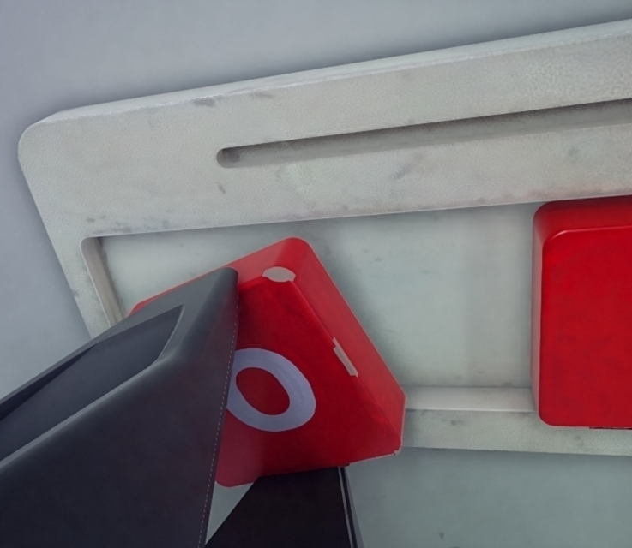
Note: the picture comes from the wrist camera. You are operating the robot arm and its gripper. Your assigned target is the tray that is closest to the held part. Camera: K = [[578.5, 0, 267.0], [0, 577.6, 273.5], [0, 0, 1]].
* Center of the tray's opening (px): [305, 322]
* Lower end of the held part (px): [265, 353]
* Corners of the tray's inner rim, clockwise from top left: [75, 237], [557, 199], [548, 411], [139, 402]
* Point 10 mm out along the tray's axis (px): [292, 362]
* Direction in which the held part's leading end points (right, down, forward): [0.26, -0.52, 0.81]
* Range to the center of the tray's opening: 9.0 cm
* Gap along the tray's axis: 6 mm
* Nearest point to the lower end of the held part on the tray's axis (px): [297, 346]
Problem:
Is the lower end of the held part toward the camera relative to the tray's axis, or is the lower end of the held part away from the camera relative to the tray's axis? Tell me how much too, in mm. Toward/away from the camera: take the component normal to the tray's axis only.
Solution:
Away, 3 mm
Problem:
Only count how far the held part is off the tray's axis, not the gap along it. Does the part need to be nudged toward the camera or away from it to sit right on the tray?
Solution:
Toward it
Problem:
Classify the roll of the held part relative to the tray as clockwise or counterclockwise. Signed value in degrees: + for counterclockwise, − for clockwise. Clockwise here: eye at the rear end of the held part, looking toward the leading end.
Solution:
21
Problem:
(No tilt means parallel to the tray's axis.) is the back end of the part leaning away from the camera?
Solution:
yes
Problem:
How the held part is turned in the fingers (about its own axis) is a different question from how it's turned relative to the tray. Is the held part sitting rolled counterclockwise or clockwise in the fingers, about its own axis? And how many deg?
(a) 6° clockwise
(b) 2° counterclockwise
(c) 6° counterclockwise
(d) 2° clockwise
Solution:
c
